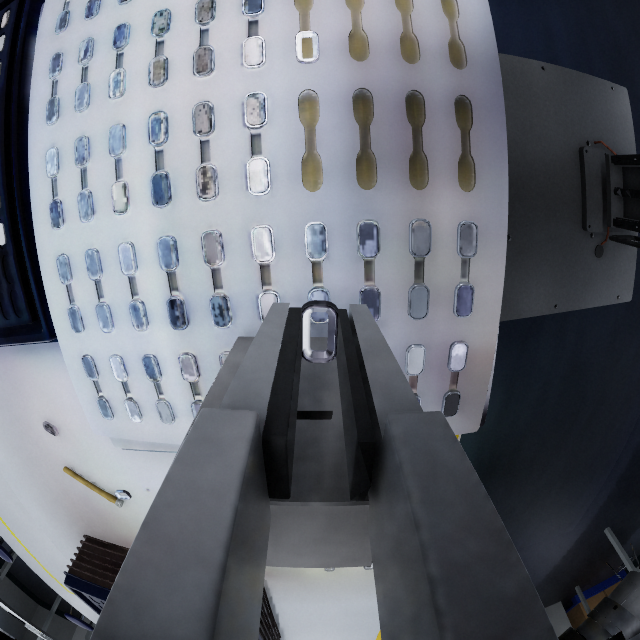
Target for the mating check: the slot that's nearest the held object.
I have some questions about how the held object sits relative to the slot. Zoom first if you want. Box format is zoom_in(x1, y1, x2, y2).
zoom_in(260, 280, 420, 440)
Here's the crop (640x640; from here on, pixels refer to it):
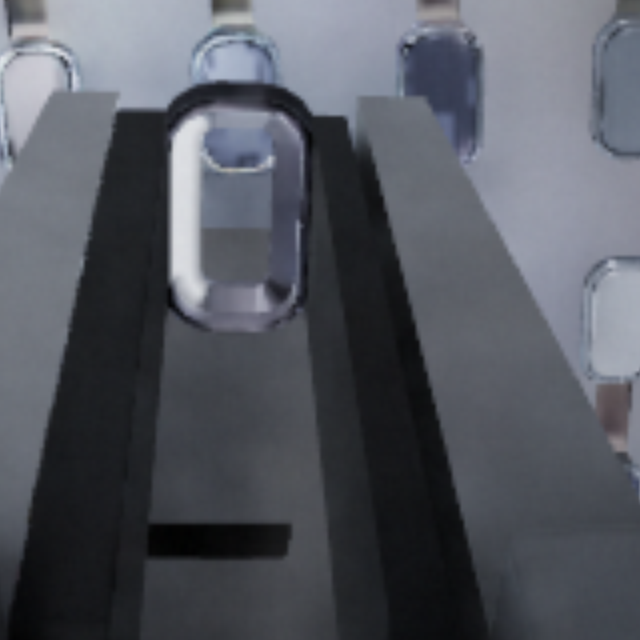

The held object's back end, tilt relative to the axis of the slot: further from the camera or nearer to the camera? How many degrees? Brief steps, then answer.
If it were straight, the held object would be seen about 63° from end-on
It's seen about 60° from end-on
Its back end leans 63 - 60 = 3° nearer to the camera, so its leading end points further from the camera
=> nearer, 3°

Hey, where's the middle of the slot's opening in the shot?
(210, 540)

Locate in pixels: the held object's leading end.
(233, 329)

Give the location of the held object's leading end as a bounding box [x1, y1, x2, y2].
[169, 317, 298, 340]

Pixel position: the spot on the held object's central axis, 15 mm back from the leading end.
(238, 101)

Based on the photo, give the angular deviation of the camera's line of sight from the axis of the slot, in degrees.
53°

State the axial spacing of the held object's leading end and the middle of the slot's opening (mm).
16.4 mm

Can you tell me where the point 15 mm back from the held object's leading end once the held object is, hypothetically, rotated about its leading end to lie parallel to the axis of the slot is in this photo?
(233, 98)

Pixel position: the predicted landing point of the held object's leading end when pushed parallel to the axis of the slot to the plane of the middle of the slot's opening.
(233, 540)
